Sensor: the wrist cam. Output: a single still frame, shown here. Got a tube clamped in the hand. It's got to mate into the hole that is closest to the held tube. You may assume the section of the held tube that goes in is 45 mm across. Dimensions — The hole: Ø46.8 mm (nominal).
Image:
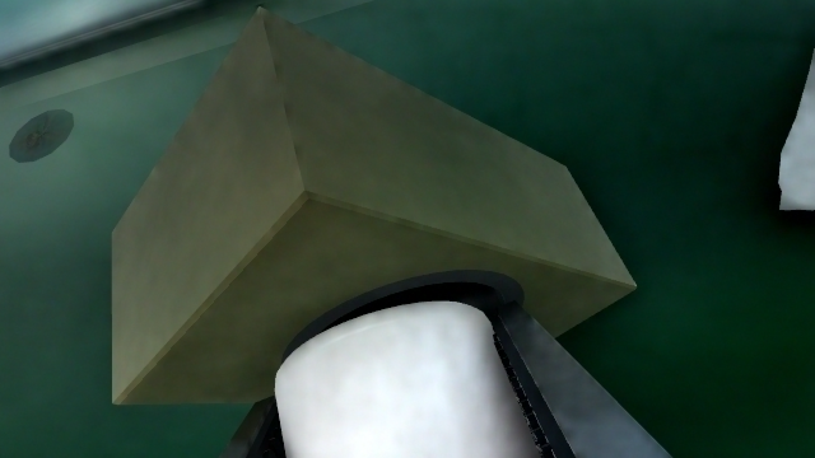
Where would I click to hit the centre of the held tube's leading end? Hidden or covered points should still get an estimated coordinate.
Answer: [382, 346]

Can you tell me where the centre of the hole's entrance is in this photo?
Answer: [407, 338]

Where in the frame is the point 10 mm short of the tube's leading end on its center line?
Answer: [396, 393]

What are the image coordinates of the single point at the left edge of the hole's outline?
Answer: [305, 370]

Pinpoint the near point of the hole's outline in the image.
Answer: [395, 292]

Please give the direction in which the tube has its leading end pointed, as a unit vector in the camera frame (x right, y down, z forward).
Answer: [-0.28, -0.83, 0.49]

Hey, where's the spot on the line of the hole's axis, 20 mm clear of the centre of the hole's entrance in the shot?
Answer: [435, 426]

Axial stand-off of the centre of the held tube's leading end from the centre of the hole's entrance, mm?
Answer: 3.7 mm

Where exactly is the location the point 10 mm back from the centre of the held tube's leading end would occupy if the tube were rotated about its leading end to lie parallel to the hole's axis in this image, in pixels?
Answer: [396, 393]

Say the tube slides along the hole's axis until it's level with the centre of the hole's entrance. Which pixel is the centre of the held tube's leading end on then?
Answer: [378, 330]

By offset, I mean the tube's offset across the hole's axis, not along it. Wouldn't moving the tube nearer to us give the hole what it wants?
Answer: No

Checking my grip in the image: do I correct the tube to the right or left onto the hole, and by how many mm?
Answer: Right, 5.5 mm

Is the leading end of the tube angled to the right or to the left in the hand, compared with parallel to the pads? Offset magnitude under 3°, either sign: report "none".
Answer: none

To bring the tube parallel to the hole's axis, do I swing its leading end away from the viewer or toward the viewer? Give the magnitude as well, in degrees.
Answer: 3° away

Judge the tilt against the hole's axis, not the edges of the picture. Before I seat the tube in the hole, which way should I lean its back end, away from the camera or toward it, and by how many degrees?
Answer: Toward the camera, by 3 degrees.

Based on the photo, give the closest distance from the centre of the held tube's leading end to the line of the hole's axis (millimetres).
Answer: 10.5
